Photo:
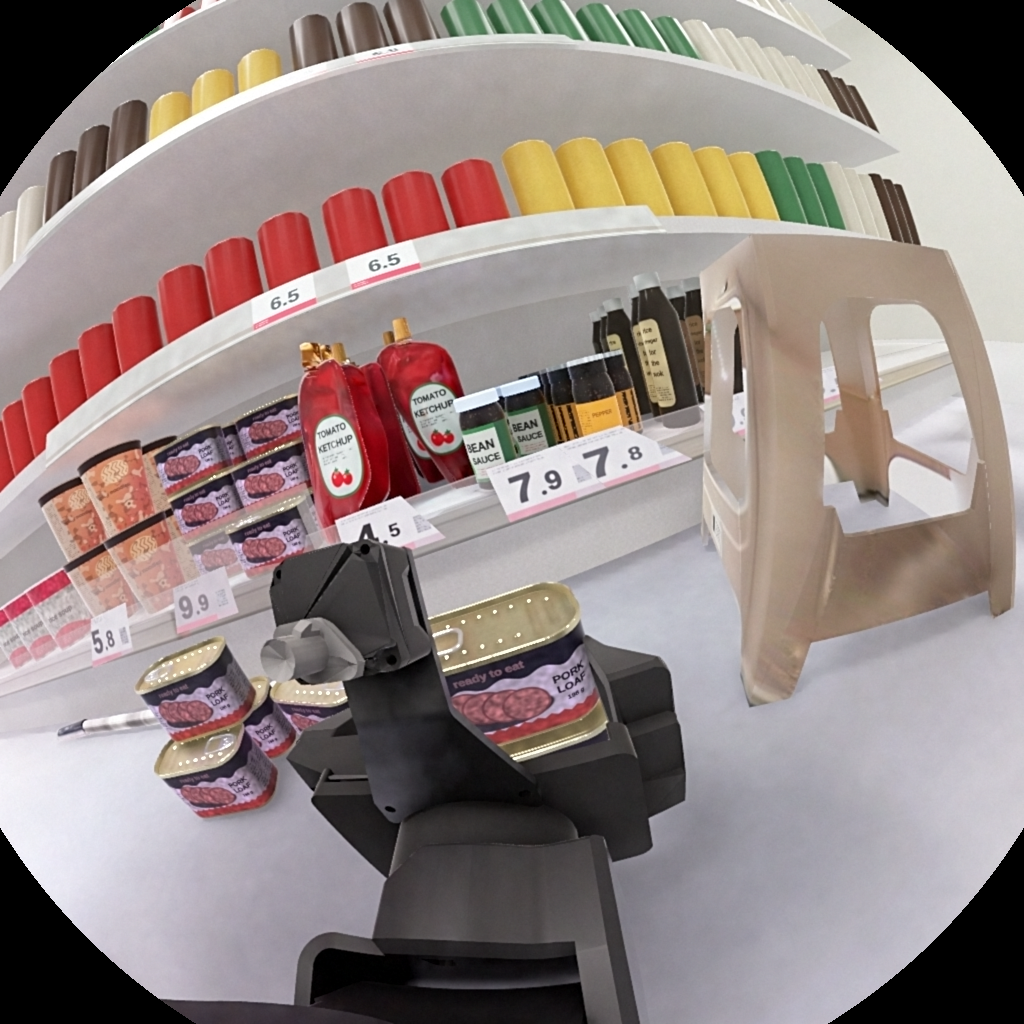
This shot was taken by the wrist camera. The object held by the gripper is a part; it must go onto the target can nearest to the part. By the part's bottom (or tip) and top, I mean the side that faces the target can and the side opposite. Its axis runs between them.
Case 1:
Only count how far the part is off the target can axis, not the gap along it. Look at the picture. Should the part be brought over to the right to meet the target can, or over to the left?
right

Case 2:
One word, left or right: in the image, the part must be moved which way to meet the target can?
right

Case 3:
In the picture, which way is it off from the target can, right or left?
left

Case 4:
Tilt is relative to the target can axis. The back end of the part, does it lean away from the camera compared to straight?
Yes

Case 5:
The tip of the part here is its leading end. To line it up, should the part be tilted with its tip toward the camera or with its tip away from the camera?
Tilt it 2° with its tip away from the camera.

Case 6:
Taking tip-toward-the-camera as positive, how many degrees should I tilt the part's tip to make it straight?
-2 degrees

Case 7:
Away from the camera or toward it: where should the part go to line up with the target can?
Toward it

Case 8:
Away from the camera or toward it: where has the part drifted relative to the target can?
Away from it
